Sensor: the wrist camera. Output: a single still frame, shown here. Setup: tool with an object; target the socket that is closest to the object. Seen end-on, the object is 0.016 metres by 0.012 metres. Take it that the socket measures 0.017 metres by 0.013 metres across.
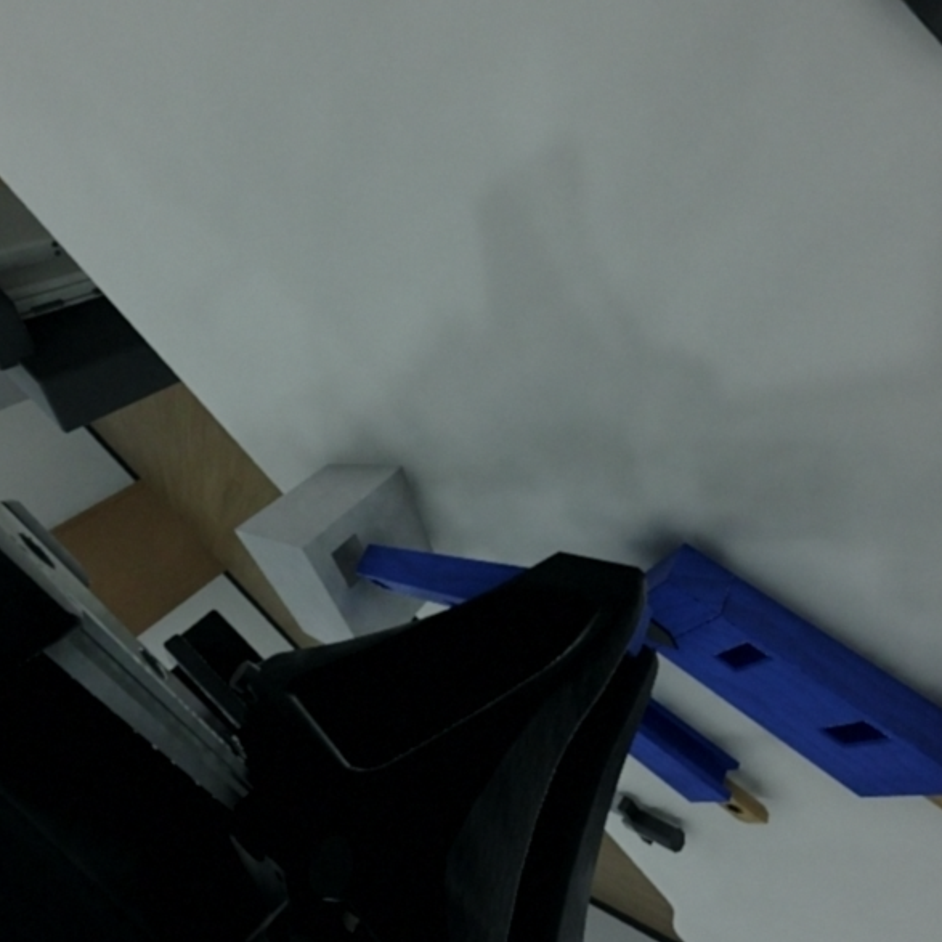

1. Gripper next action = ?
Swing the object's back end 6.3° away from the camera, pivoting on its leading end. Twist it 26.2° clockwise, as seen from its back end. Shift the object 8.7 mm toward the camera. Then push it straight in.
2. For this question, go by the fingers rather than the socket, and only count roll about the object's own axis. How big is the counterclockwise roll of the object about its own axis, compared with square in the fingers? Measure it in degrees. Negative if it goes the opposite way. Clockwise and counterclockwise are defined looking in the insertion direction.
26.8
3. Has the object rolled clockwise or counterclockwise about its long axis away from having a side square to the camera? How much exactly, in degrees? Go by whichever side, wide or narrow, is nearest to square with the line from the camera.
clockwise, 16.0°
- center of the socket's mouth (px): [352, 561]
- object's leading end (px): [376, 566]
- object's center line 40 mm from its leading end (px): [454, 583]
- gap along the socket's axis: 3.8 mm
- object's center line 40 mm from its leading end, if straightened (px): [461, 590]
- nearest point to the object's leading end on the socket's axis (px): [359, 563]
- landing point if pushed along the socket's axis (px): [369, 565]
